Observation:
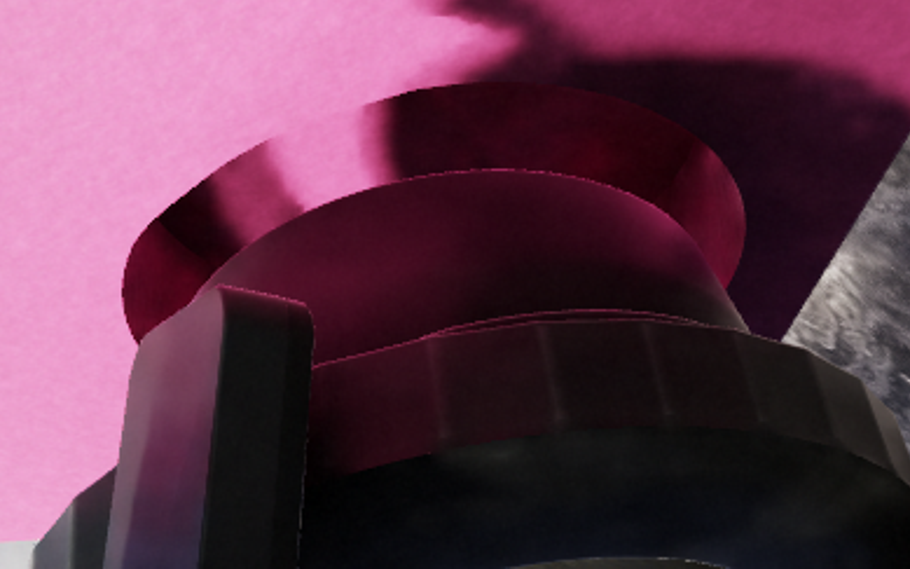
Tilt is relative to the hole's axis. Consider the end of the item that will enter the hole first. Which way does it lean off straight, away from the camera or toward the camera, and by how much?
Away from the camera, 3°
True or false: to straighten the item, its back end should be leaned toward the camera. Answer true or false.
false
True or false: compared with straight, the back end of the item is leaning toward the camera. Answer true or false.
true
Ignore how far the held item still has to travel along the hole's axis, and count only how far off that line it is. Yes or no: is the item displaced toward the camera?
No
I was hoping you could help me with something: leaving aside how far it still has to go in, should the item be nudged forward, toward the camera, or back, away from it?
forward
